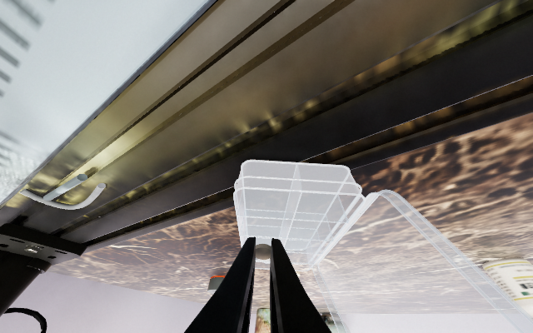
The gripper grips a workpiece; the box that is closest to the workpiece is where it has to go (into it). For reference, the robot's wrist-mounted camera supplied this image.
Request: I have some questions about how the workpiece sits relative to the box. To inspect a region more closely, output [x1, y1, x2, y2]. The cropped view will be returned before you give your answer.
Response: [210, 170, 330, 290]
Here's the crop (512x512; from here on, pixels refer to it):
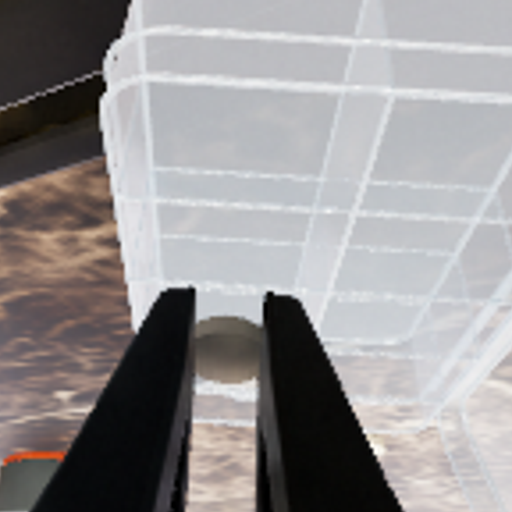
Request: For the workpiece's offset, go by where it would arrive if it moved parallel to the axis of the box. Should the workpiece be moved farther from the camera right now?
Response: Yes
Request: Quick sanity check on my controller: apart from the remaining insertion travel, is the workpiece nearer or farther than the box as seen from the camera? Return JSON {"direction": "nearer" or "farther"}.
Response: {"direction": "nearer"}
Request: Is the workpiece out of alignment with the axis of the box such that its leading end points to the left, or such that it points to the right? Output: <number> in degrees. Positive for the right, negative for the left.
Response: 1
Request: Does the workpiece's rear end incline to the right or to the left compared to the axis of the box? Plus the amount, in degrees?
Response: left, 1°
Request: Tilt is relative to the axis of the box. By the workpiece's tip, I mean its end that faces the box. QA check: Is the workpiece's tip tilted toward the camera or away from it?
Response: The tip is tilted 12° away from the camera.
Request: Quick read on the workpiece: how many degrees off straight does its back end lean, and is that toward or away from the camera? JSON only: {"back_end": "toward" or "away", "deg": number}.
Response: {"back_end": "toward", "deg": 12}
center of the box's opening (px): (226, 317)
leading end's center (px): (228, 333)
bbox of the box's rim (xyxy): [131, 280, 325, 349]
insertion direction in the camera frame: [0.04, -0.68, 0.73]
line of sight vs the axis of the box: 69°
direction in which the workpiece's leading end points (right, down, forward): [0.05, -0.51, 0.86]
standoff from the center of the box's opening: 8.5 mm
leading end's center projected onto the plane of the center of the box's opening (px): (231, 273)
